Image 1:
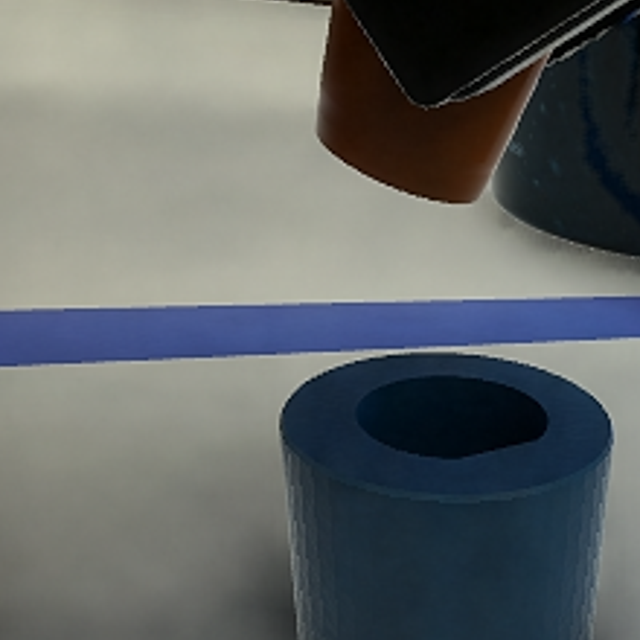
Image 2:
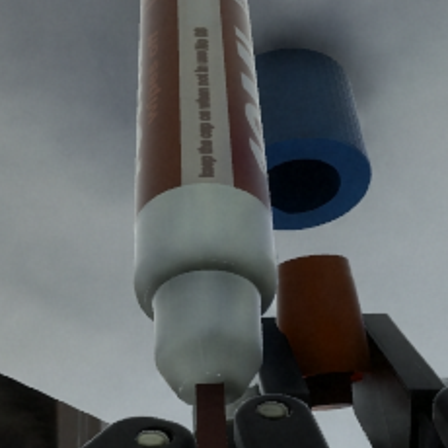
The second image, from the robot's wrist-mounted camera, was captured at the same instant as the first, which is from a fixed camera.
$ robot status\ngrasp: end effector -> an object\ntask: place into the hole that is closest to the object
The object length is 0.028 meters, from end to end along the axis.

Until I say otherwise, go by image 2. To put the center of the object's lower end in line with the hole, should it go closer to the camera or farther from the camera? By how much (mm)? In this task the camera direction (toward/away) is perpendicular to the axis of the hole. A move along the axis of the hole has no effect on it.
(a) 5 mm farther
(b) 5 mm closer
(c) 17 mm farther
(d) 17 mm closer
a
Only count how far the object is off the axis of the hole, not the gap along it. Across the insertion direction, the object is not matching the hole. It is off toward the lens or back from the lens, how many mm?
Toward the lens, 5 mm.
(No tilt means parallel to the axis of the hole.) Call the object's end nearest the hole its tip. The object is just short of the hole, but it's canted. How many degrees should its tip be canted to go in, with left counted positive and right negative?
+3°
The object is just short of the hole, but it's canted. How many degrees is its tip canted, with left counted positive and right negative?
-3°
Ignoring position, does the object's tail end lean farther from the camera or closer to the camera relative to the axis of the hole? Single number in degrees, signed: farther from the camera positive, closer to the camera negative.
18
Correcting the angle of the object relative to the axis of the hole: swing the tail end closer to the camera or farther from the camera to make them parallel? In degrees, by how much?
18° closer
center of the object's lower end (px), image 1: [401, 161]
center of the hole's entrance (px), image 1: [454, 414]
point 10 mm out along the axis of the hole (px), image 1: [455, 322]
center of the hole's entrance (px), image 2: [298, 187]
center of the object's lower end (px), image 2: [312, 265]
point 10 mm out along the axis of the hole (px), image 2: [304, 222]
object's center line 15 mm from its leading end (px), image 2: [321, 338]
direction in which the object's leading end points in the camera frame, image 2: [-0.07, -0.94, 0.32]
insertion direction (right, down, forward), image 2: [-0.06, -0.80, 0.59]
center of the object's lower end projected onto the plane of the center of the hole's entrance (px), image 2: [296, 173]
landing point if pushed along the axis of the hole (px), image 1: [405, 408]
